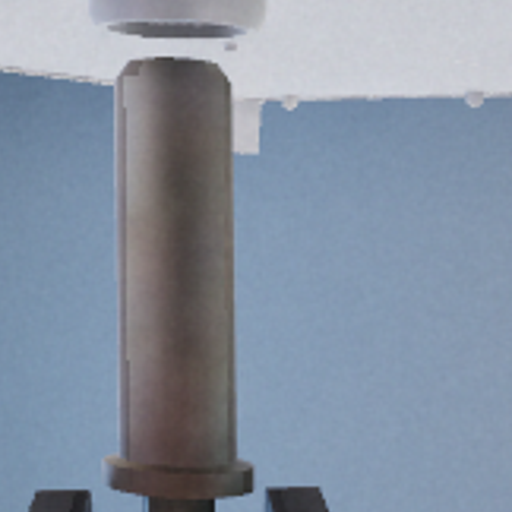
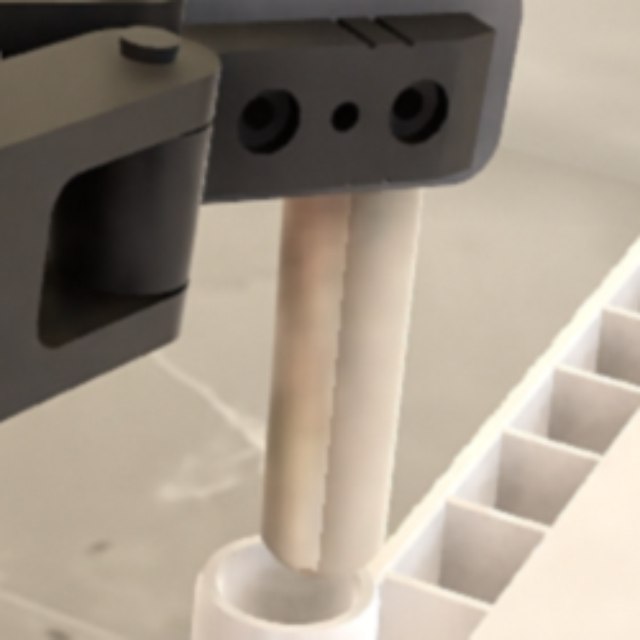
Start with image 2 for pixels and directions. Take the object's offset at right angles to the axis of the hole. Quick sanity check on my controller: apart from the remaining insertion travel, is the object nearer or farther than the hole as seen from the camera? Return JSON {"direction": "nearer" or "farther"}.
{"direction": "farther"}

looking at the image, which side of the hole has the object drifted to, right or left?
right

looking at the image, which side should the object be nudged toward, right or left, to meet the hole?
left

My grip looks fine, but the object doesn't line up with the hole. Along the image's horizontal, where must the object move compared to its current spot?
To the left of it.
